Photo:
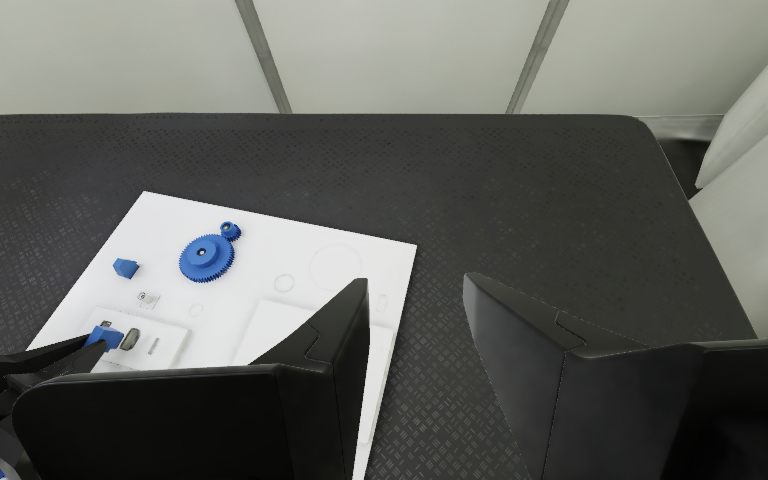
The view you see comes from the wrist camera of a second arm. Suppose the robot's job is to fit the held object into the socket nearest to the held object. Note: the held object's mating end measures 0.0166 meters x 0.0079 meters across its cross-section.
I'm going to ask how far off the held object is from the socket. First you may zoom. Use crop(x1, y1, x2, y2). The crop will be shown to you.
crop(70, 290, 170, 390)
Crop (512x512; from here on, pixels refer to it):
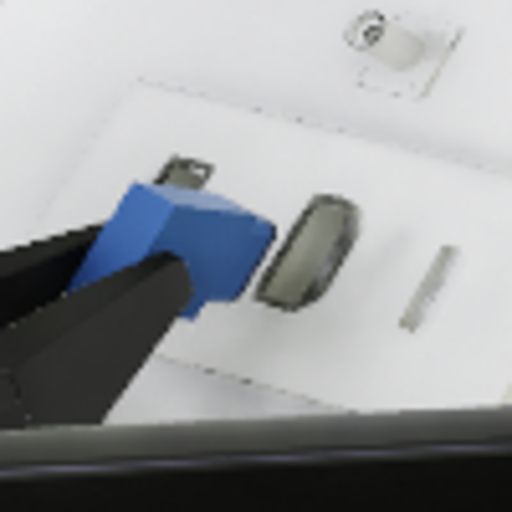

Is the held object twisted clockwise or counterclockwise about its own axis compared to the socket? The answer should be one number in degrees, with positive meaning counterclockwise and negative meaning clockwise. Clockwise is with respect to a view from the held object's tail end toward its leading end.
-10

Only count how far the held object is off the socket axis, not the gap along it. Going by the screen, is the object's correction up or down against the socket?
The correction is up on the screen.

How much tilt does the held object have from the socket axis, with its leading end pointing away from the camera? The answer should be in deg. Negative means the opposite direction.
-6

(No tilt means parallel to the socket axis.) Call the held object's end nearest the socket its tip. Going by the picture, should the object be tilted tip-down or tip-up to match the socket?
tip-down

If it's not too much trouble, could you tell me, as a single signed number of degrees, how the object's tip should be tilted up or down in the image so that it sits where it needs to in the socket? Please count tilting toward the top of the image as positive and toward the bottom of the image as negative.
-12°
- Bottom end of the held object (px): (245, 260)
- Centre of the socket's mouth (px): (312, 253)
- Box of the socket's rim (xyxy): [261, 201, 357, 302]
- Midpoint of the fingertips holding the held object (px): (154, 258)
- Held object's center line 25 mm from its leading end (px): (125, 247)
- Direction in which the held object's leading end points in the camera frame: [0.19, 0.35, 0.92]
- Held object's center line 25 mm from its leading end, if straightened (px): (153, 225)
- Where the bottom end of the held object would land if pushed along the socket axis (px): (297, 280)
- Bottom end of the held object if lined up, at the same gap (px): (260, 232)
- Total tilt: 13 deg
